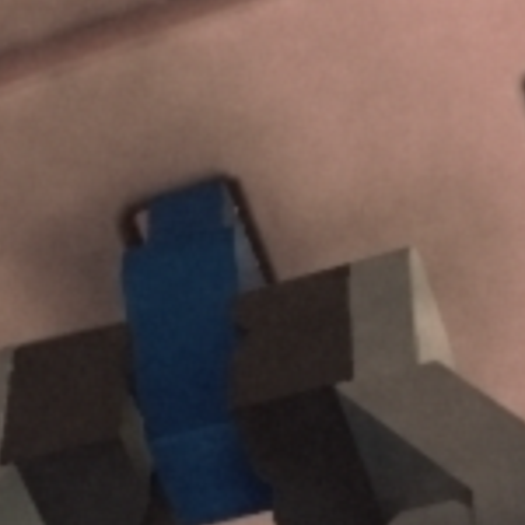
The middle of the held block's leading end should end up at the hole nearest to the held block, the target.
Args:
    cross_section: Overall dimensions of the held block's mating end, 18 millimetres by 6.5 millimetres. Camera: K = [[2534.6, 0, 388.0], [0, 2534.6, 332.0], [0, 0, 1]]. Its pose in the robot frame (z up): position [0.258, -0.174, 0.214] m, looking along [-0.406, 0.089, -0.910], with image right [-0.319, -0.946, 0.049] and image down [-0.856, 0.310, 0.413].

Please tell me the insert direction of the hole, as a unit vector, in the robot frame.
[0.00, 0.00, -1.00]
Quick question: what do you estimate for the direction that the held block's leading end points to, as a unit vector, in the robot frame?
[0.22, -0.08, -0.97]
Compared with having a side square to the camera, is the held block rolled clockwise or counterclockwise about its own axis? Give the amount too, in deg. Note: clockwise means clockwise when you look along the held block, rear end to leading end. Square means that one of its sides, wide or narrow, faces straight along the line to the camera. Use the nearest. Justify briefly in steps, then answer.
Across its leading end, its midline runs from (185, 281) to (257, 261)
Square to the camera, that would run from (183, 271) to (259, 272)
So it's rolled about 20° counterclockwise
Final answer: 20° counterclockwise
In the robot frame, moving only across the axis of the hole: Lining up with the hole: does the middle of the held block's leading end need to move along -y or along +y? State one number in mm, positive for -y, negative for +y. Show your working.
Move right ≈ 0.0 mm, along [-0.37, -0.93, 0.00]
Move to the far side ≈ 4.1 mm, along [-0.93, 0.37, 0.00]
y: 0.0 × -0.93 + 4.1 × 0.37 = 1.5 mm
Final answer: -1.5
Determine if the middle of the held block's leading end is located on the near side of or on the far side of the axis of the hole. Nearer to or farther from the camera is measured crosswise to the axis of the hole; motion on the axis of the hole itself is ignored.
Near side
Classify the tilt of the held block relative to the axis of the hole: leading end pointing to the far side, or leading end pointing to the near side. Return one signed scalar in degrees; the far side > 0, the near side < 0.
-13
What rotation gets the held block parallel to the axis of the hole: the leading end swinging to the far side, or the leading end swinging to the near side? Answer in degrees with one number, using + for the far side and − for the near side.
+13
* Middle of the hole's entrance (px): (220, 303)
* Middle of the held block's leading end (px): (221, 271)
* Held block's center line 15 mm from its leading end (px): (220, 383)
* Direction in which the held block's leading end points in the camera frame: [-0.04, -0.61, 0.79]
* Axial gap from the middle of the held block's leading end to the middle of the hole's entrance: 2.7 mm
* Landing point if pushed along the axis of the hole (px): (221, 259)
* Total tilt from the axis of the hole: 13°
